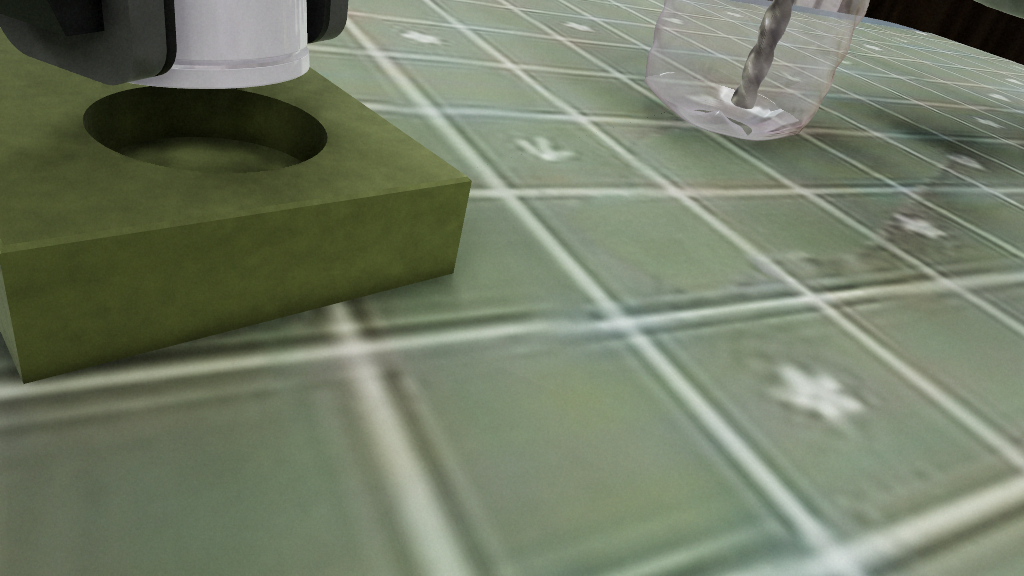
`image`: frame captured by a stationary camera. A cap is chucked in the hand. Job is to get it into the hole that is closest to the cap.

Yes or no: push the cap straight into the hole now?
No. Swing the cap's rear end 5 deg right and 5 deg closer to the camera, pivoting on its lower end. Move the cap 1.6 mm right. Then guide it straight in.
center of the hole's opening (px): (212, 124)
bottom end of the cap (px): (200, 62)
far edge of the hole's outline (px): (211, 86)
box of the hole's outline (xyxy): [82, 84, 327, 172]
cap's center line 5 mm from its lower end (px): (196, 27)
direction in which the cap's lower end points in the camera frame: [-0.10, 0.87, 0.48]
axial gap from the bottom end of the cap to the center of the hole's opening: 9.8 mm
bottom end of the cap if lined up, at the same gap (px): (212, 62)
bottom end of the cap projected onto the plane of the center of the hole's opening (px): (201, 124)
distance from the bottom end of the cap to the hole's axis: 1.6 mm
